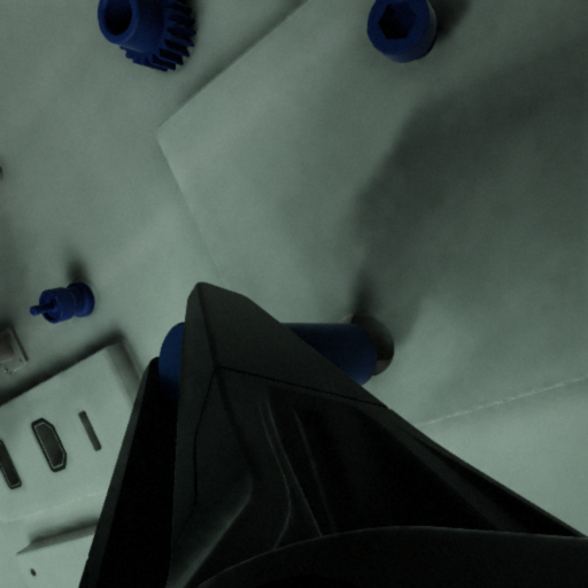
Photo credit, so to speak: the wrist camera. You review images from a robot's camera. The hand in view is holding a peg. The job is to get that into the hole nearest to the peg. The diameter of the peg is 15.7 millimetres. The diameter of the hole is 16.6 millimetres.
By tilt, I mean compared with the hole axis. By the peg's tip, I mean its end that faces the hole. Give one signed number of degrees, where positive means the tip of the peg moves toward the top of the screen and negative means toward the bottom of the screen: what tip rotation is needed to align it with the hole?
12
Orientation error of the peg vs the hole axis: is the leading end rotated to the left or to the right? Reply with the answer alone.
Right
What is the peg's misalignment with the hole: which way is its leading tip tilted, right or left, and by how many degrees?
Right, 17 degrees
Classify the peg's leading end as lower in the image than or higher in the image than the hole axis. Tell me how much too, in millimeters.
0.2 mm lower
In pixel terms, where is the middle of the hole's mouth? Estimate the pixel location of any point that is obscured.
[362, 345]
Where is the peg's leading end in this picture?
[351, 355]
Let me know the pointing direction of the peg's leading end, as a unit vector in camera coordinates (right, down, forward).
[0.68, 0.05, 0.73]
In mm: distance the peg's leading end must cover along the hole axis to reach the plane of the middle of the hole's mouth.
8.0 mm
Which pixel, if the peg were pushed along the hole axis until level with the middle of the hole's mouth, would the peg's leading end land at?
[361, 346]
